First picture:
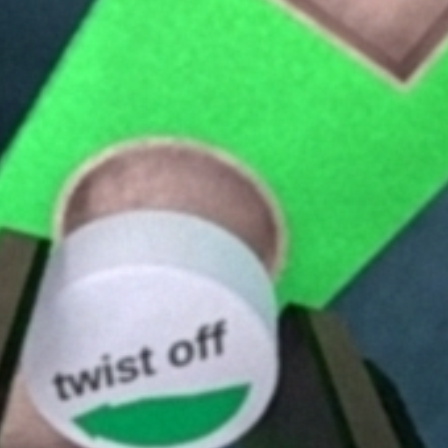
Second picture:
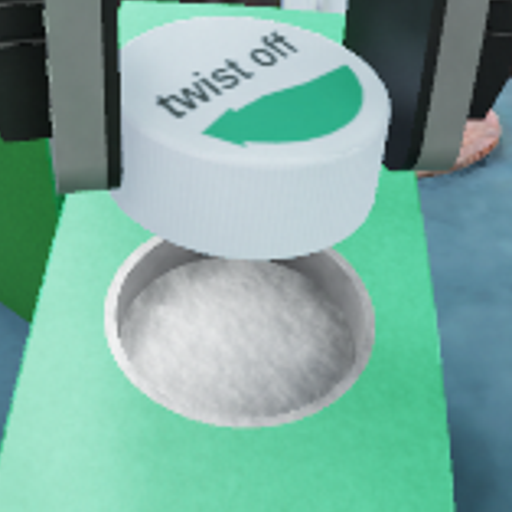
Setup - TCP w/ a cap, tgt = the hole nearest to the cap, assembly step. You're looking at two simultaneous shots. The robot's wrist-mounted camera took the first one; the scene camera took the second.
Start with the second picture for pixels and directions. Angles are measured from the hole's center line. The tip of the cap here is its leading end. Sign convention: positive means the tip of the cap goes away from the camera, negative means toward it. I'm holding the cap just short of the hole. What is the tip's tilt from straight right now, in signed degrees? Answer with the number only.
-4.0
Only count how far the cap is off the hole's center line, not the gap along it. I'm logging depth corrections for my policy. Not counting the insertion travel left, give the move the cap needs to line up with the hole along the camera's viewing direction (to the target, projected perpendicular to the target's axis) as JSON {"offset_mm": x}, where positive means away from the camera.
{"offset_mm": -3}
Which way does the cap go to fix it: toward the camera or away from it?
Toward the camera, 3 mm.
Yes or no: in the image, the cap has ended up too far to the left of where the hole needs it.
Yes
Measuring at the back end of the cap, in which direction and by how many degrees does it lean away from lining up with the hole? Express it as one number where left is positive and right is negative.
-2.9°
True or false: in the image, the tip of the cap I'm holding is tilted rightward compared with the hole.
False
